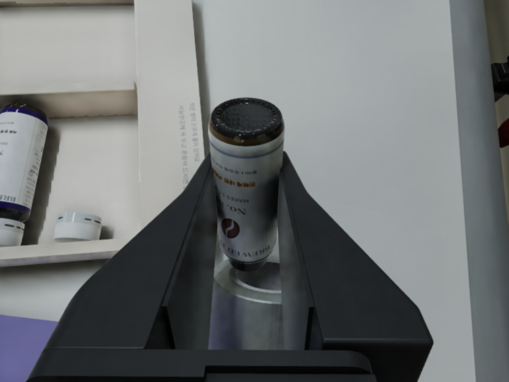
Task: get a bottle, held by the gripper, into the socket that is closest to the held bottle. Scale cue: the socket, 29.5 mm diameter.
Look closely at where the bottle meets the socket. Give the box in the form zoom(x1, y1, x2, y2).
zoom(100, 40, 400, 340)
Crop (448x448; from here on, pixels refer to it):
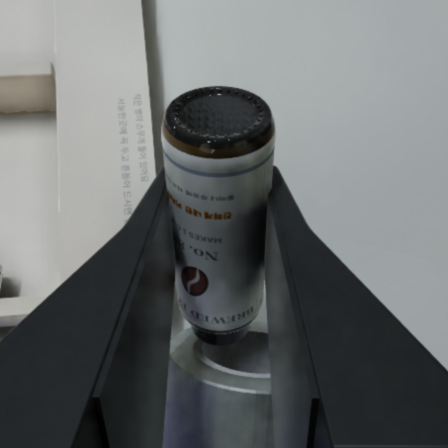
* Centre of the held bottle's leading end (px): (220, 320)
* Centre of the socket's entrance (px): (254, 350)
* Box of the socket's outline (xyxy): [201, 331, 306, 373]
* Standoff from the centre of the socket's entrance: 6.0 mm
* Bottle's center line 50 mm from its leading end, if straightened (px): (232, 147)
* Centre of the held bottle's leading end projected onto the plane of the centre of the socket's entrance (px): (219, 339)

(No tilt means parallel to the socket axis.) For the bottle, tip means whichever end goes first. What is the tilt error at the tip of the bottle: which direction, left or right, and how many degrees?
Right, 2°

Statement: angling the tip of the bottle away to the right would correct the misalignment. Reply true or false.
false

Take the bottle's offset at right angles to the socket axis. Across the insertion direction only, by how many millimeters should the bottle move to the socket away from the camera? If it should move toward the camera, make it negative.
-5.9 mm

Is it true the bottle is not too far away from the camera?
No

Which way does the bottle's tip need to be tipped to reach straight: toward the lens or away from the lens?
Toward the lens, by 34°.

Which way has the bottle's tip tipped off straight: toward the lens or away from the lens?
Away from the lens, by 34°.
